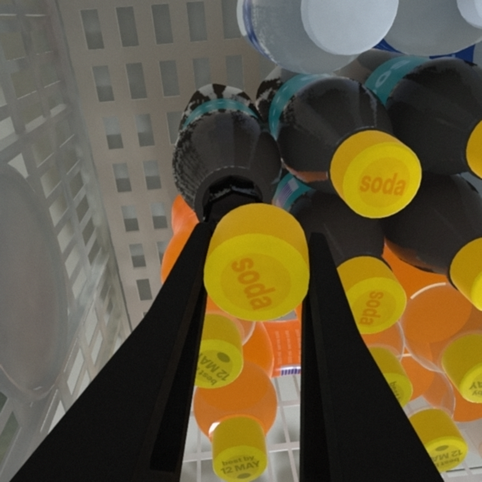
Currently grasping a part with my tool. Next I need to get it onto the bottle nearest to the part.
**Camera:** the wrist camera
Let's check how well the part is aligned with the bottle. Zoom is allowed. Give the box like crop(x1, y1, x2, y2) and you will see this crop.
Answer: crop(130, 120, 330, 320)
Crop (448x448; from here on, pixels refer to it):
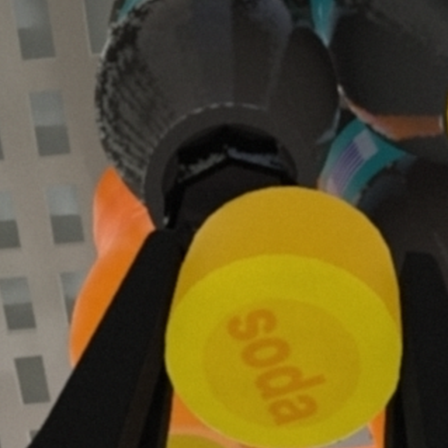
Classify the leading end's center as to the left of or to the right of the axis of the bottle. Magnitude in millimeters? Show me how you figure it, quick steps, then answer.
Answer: Leading end at (288, 282), bottle at (236, 225)
Gap along the axis ≈ 28.3 mm
Pushed straight on, it lands at (268, 199)
Its miss has a component of 36.1 px to the right
Scale that way ≈ 6.33 px/mm
Offset = 36.1 / 6.33 = 5.7 mm
Answer: right, 5.7 mm
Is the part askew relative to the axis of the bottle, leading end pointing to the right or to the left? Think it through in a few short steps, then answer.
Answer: Leading end at (288, 282)
10 mm back along its center line: (285, 323)
If it were straight, that would be at (297, 319)
The difference has a component of 13.1 px to the left
At about 8.15 px/mm, that's 13.1 / 8.15 = 1.6 mm
Its tail end leans asin(1.6 / 10) = 9° that way, so its leading end points to the right
Answer: right
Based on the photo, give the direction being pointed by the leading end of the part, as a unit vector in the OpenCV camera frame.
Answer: [0.08, -0.49, 0.87]
